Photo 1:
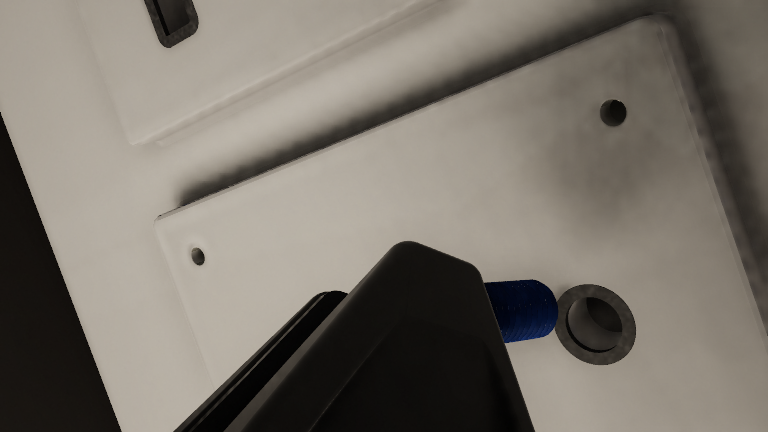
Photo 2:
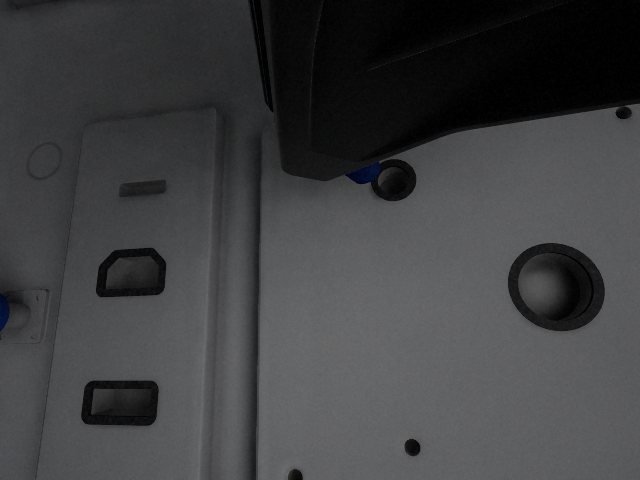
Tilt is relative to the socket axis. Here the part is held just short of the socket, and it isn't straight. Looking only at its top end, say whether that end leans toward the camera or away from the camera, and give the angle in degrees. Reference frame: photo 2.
Toward the camera, 5°
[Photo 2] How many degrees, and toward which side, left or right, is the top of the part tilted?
16 degrees, left
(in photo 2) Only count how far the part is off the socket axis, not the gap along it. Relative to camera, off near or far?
Near
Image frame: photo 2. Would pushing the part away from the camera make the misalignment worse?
No
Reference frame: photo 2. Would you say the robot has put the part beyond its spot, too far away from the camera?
No
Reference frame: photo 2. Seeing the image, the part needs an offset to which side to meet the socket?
The right
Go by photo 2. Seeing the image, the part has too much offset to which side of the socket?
The left
